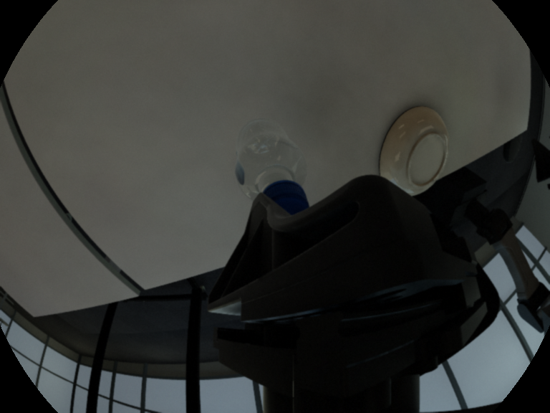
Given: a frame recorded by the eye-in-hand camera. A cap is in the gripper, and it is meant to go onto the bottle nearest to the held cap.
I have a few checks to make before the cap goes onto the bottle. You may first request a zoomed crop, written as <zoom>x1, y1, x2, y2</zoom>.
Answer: <zoom>240, 160, 340, 260</zoom>
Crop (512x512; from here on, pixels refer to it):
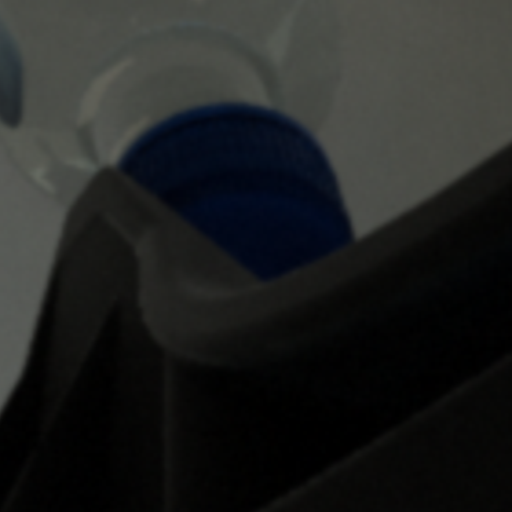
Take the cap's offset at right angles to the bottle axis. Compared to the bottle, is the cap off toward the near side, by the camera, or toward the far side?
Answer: Toward the far side, 3.1 mm.
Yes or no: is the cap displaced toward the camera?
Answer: No
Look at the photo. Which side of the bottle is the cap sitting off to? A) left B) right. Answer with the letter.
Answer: B
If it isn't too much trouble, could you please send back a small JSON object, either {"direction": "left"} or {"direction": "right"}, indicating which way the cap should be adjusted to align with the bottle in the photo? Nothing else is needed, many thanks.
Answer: {"direction": "left"}
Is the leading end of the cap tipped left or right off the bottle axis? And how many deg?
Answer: 4° right
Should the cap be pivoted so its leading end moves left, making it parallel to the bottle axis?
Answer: Yes
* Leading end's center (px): (220, 199)
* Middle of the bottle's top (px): (201, 179)
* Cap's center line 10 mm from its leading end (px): (231, 245)
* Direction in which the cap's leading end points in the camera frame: [-0.11, -0.64, 0.76]
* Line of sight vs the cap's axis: 39°
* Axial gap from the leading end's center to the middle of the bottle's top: 1.7 mm
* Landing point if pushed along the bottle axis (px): (218, 192)
